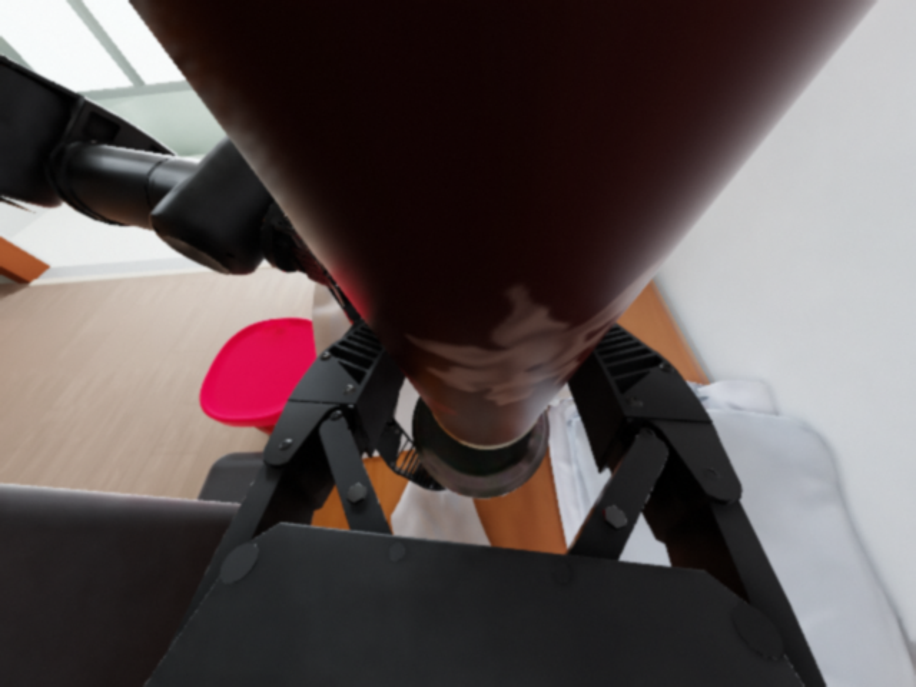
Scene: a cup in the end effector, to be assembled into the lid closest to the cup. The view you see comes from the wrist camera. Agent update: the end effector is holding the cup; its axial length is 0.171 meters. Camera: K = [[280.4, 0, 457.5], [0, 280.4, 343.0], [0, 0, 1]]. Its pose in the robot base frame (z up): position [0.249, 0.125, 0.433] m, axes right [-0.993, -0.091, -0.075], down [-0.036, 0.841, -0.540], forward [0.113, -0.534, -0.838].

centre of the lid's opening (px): (479, 417)
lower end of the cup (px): (485, 394)
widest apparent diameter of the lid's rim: 110 px
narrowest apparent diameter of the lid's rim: 107 px
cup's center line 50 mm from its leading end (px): (485, 353)
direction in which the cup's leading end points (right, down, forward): [0.08, 0.53, 0.85]
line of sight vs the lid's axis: 18.0°
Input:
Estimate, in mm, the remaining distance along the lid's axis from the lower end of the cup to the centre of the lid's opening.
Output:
Hard to tell at this size: roughly 7 to 26 mm. A closer look would settle it.
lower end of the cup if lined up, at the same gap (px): (479, 407)
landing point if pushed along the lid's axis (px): (484, 405)
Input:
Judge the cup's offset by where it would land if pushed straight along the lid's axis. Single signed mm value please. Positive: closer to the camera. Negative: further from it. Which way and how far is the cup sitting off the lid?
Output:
-8.2
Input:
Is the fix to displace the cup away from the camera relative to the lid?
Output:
No
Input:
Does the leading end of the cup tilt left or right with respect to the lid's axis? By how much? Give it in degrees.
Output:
right, 0.2°
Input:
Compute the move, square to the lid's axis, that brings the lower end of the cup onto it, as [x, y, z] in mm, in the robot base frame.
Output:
[3.0, 8.4, 0.0]
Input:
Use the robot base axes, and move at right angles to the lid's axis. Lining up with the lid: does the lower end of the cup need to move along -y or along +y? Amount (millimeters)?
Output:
+y, 8.4 mm
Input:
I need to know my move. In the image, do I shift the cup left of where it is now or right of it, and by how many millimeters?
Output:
Left of it, 3.4 mm
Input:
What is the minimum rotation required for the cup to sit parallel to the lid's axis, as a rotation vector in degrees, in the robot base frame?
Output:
[1, 0, 0]
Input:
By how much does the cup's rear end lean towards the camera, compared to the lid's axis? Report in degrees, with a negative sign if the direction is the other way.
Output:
0.9
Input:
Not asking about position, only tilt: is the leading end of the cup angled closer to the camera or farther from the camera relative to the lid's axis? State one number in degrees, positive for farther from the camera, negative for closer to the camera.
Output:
0.9
